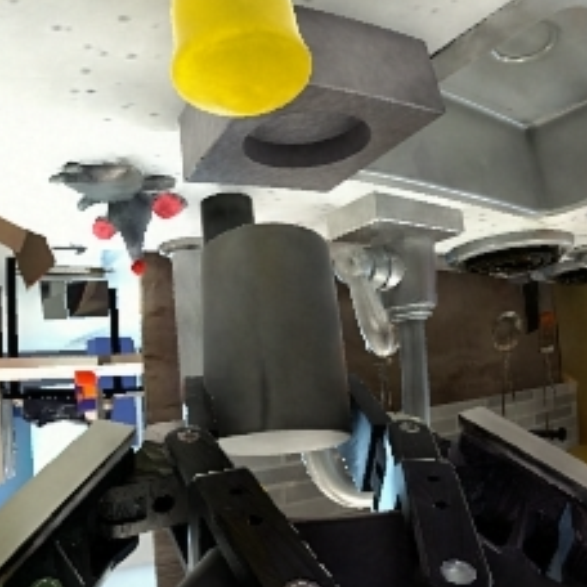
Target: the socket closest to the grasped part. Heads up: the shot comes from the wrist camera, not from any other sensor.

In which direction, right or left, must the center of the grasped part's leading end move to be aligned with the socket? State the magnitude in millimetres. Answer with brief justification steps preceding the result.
Leading end at (264, 256), socket at (307, 142)
Gap along the axis ≈ 39.8 mm
Pushed straight in, it lands at (252, 147)
Its miss has a component of 55.3 px left
Scale that way ≈ 2.85 px/mm
Offset = 55.3 / 2.85 = 19.4 mm
=> 19.4 mm right
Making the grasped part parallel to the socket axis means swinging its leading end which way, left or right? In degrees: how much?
1° right
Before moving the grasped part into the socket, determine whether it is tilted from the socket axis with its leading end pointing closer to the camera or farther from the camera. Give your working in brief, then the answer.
If it were straight, the grasped part would be seen about 76° from end-on
It's seen about 61° from end-on
Its tail end leans 76 - 61 = 15° closer to the camera, so its leading end points farther from the camera
=> Farther
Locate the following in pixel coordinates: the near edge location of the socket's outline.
(306, 111)
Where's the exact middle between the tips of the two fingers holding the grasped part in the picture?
(268, 400)
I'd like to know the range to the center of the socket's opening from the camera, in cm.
19.3 cm
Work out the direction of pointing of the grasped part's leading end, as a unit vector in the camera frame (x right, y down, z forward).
[-0.01, -0.94, 0.35]
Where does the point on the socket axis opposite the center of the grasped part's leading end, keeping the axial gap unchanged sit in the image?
(322, 251)
